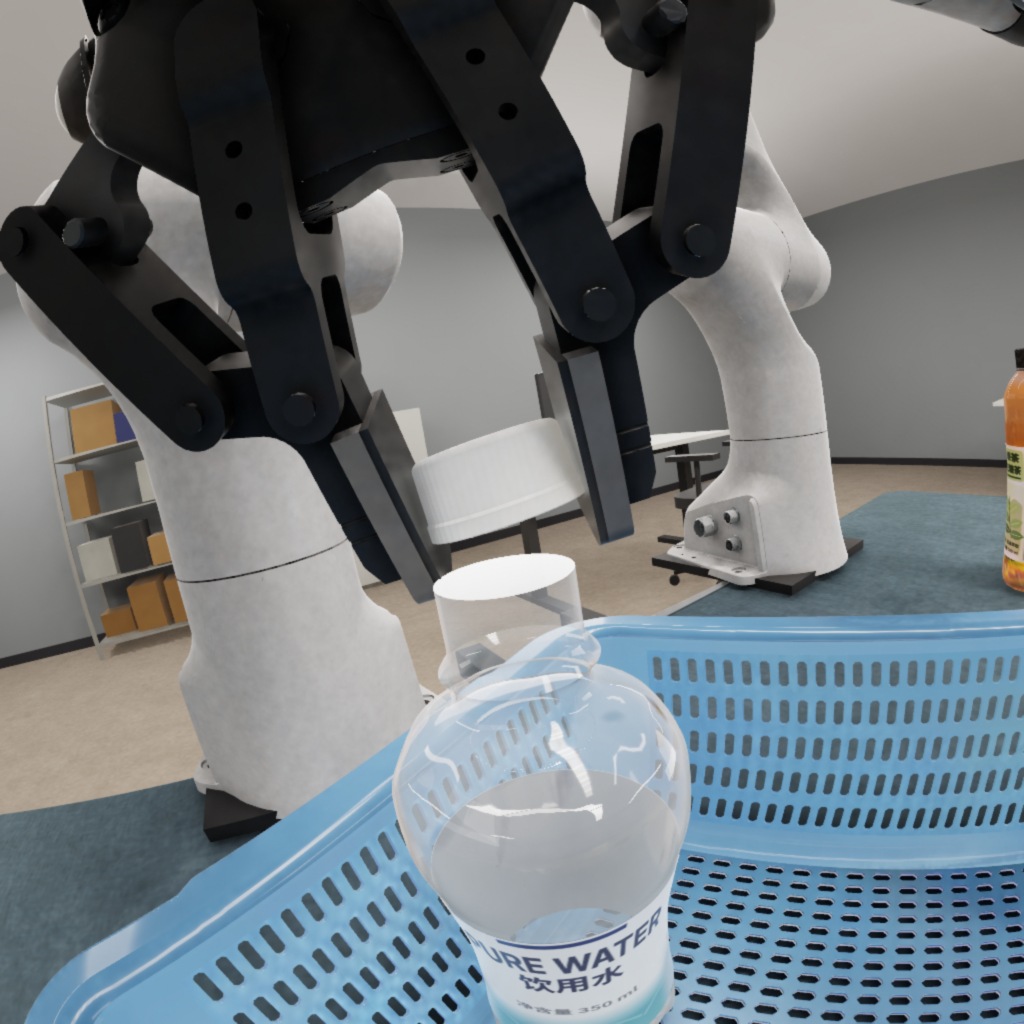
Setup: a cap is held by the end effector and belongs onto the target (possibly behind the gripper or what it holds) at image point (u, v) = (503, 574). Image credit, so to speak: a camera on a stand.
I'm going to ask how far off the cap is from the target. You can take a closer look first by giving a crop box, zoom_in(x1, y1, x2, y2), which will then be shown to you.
zoom_in(370, 370, 680, 680)
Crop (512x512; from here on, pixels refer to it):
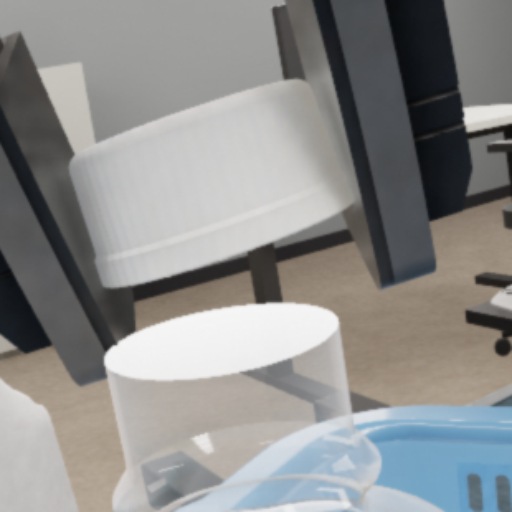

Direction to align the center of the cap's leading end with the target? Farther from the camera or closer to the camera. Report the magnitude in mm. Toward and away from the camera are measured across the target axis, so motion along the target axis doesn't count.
10.3 mm closer

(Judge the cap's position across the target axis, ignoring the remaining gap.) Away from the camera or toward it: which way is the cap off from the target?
away

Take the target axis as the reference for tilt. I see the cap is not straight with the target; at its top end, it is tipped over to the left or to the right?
It is tipped to the left.

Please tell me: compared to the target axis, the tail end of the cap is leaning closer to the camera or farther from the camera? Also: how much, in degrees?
3.8 degrees farther

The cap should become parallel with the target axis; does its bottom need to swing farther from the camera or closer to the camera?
Farther
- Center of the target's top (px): [220, 337]
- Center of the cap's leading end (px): [228, 241]
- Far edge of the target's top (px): [217, 308]
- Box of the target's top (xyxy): [104, 303, 337, 379]
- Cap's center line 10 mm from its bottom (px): [200, 158]
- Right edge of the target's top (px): [338, 316]
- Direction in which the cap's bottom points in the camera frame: [0.32, 0.94, 0.10]
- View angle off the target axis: 74.1 degrees
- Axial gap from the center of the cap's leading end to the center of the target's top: 8.2 mm
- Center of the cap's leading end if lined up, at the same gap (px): [207, 262]
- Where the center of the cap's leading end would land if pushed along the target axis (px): [240, 309]
